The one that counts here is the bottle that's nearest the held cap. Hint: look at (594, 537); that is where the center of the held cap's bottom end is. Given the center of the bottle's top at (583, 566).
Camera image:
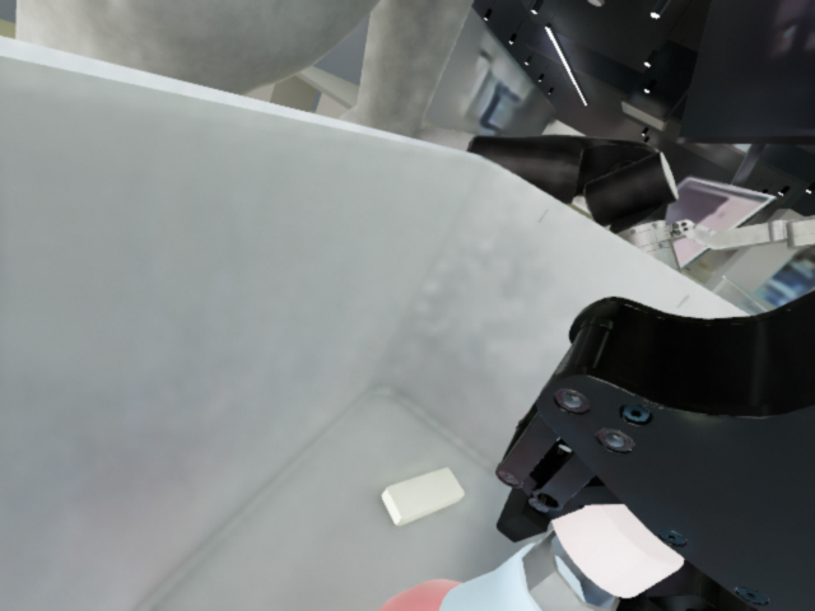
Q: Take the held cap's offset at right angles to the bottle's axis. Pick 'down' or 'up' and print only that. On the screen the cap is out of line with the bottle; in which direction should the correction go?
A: down
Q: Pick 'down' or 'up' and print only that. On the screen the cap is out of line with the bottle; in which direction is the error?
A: up
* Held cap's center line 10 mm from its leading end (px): (618, 518)
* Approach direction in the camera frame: [-0.45, 0.77, 0.44]
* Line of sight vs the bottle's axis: 54 deg
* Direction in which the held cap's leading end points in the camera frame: [-0.45, 0.77, 0.45]
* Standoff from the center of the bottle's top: 9.1 mm
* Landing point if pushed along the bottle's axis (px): (574, 553)
